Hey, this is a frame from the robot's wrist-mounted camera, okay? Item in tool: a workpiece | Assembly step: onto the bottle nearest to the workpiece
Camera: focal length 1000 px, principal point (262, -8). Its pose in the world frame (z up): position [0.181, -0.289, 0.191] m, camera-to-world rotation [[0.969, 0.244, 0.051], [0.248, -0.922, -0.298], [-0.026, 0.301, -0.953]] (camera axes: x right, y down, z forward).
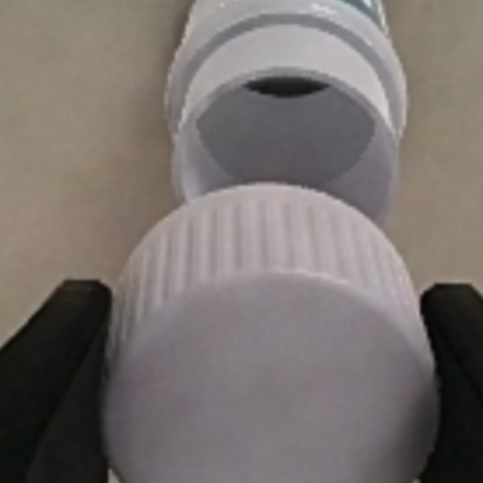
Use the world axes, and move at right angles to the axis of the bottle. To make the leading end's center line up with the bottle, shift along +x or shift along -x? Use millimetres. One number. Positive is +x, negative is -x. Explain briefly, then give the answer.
Move right ≈ 2.3 mm, along [0.97, 0.23, 0.00]
Move farther from the camera ≈ -8.8 mm, along [0.23, -0.97, 0.00]
x: 2.3 × 0.97 + -8.8 × 0.23 = 0.2 mm
So: 0.2
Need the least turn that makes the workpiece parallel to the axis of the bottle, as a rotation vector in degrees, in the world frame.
[2, -3, 0]
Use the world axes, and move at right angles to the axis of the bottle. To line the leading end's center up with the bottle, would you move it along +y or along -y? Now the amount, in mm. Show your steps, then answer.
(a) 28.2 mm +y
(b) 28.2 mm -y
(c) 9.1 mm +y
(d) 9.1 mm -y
Move right ≈ 2.3 mm, along [0.97, 0.23, 0.00]
Move farther from the camera ≈ -8.8 mm, along [0.23, -0.97, 0.00]
y: 2.3 × 0.23 + -8.8 × -0.97 = 9.1 mm
So: c
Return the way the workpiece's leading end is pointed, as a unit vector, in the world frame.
[-0.06, -0.03, -1.00]
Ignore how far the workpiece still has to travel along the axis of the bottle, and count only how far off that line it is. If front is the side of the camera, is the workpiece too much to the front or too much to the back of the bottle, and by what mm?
Too much to the back, 8.8 mm.
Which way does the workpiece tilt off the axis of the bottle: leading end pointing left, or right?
left
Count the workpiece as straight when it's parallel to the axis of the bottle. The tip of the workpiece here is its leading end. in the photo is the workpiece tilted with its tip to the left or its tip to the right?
left
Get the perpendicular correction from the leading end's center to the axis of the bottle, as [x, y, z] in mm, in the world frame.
[0.2, 9.1, 0.0]
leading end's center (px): (263, 317)
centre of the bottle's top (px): (285, 173)
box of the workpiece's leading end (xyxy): [113, 181, 413, 441]
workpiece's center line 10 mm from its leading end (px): (267, 371)
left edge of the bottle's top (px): (170, 170)
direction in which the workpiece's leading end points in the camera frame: [-0.04, -0.28, 0.96]
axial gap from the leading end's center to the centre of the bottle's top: 19.6 mm
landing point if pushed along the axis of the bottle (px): (267, 230)
